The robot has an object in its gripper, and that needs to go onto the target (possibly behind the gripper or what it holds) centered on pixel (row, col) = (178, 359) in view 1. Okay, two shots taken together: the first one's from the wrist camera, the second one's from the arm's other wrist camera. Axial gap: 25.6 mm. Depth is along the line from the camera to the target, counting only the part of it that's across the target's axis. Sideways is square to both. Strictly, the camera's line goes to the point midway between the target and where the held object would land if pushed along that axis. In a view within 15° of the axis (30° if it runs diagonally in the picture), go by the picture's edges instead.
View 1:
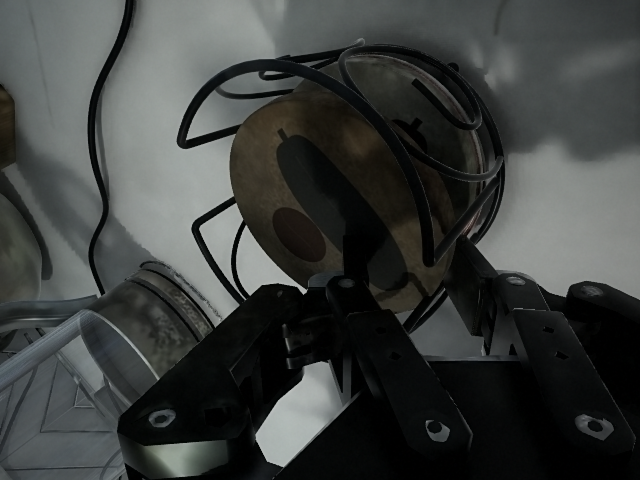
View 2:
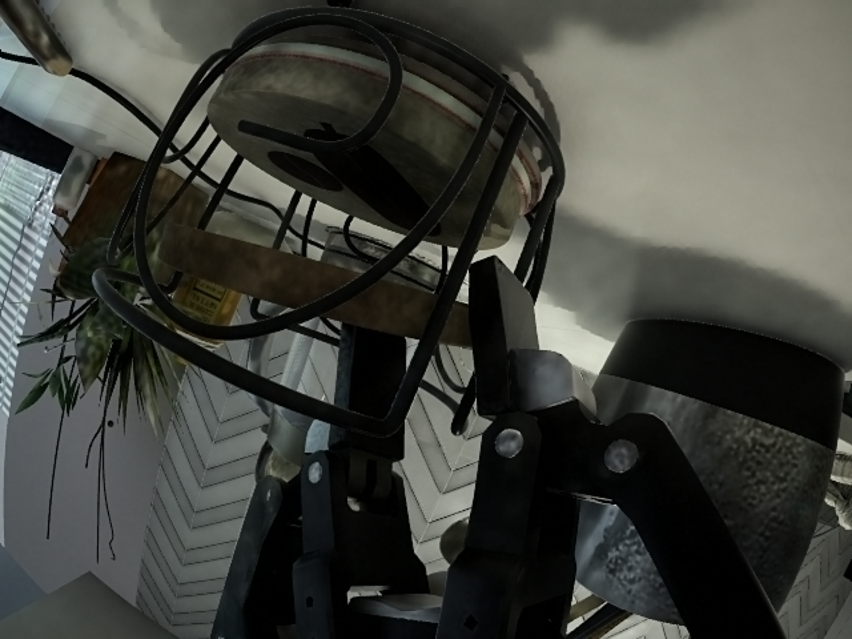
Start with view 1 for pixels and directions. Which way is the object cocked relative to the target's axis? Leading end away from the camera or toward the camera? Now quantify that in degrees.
4° toward
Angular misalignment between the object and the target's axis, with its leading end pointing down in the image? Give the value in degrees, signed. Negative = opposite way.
-7
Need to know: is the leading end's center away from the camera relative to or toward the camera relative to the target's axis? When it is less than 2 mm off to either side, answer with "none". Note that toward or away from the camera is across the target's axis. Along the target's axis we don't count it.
none
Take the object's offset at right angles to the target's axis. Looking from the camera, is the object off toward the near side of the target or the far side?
Near side
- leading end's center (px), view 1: (337, 209)
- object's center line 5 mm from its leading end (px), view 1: (330, 216)
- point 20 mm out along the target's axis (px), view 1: (335, 195)
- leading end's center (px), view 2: (333, 267)
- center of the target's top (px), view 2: (352, 183)
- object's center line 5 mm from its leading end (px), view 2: (329, 283)
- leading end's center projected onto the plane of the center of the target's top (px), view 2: (368, 188)
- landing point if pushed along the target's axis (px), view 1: (368, 186)
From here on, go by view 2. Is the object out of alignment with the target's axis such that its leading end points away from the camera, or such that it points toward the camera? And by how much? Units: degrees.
3° toward
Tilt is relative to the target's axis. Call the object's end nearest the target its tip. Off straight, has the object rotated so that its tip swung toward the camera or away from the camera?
Toward the camera
